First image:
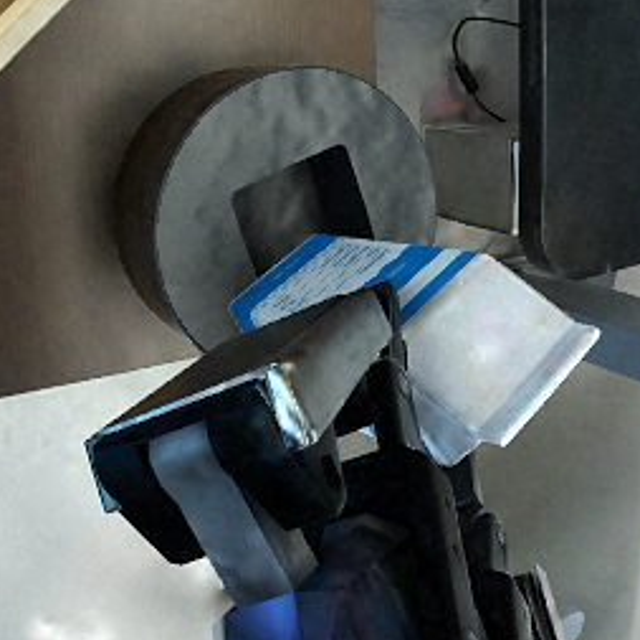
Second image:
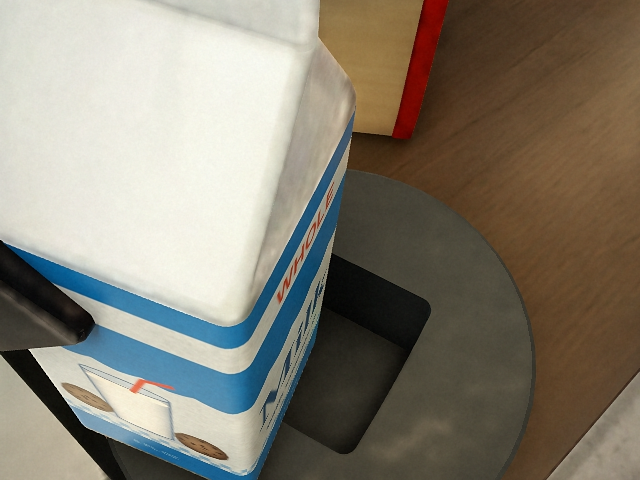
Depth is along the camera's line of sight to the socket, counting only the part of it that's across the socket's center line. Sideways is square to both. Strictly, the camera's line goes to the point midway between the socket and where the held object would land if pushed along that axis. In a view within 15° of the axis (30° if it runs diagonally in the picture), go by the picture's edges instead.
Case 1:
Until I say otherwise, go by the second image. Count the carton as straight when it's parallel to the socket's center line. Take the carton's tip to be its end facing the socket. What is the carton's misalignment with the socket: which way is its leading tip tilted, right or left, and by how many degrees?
Left, 6 degrees

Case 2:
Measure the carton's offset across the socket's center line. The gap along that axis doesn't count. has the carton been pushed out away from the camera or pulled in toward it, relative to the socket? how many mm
pulled in toward the camera, 5 mm

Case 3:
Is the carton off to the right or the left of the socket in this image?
The left

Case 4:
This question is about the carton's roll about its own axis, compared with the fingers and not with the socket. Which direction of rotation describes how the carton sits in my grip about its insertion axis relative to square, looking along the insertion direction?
Clockwise

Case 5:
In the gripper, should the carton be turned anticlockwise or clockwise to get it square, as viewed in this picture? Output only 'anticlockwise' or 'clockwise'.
anticlockwise

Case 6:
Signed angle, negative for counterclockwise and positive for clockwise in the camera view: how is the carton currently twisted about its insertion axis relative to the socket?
-10°

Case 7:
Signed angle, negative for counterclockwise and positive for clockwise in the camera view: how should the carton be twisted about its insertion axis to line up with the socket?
10°
